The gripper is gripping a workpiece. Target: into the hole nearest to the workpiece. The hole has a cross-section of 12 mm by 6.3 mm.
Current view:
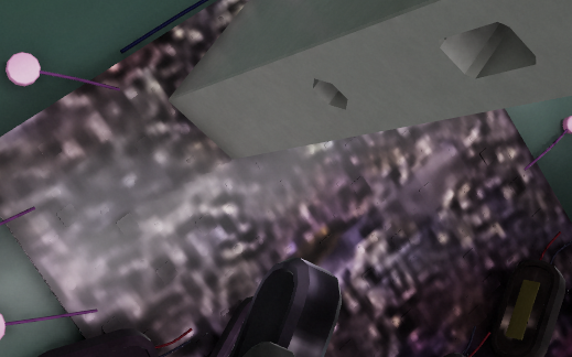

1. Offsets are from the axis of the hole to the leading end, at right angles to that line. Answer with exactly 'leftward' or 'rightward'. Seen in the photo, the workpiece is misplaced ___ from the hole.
leftward

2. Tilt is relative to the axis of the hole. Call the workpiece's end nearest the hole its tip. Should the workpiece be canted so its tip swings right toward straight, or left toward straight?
Right

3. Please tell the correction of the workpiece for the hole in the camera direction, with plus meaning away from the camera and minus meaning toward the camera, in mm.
-2.5 mm

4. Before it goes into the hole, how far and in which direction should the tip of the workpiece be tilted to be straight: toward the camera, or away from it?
9° away from the camera

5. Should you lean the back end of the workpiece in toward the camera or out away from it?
toward

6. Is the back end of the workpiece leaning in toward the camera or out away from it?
away
